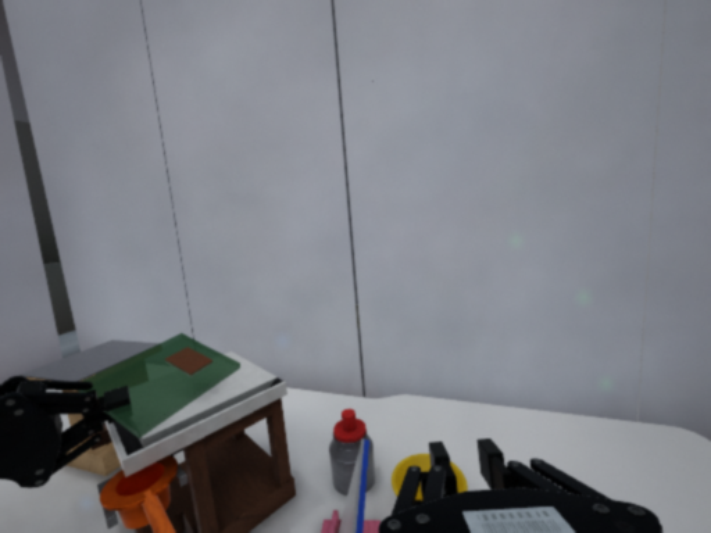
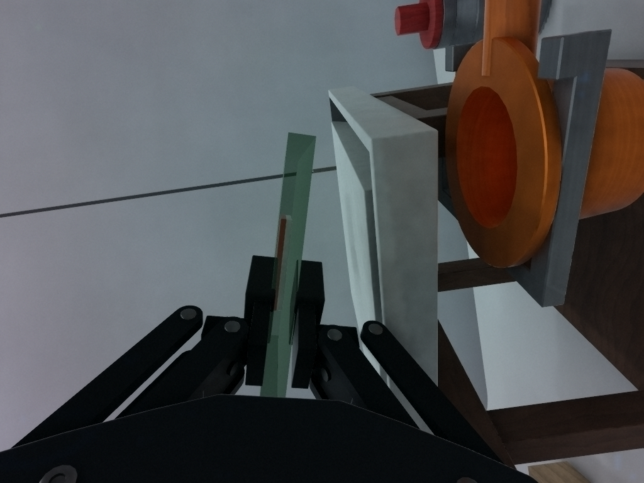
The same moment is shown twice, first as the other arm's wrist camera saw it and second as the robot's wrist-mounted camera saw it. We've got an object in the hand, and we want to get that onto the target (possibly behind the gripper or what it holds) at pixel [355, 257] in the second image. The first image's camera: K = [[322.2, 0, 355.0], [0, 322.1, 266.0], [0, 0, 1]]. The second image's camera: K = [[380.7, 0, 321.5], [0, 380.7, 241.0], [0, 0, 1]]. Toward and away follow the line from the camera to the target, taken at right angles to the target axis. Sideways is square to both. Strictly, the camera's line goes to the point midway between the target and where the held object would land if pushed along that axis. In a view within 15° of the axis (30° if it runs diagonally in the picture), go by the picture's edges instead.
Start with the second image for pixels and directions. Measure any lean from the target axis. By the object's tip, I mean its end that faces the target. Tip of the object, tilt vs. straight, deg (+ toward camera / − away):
-9°

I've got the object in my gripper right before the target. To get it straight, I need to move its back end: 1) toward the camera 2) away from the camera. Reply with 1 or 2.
2

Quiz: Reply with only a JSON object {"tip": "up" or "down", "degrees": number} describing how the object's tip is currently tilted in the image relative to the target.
{"tip": "down", "degrees": 13}

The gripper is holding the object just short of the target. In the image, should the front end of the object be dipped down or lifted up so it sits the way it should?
up

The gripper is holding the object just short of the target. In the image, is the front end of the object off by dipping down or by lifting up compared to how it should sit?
down

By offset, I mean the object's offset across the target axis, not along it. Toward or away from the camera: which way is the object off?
Toward the camera

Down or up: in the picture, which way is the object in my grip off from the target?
down

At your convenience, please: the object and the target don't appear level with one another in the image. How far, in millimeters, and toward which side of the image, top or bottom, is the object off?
Toward the bottom, 3 mm

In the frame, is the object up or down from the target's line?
It's down from the line in the frame.
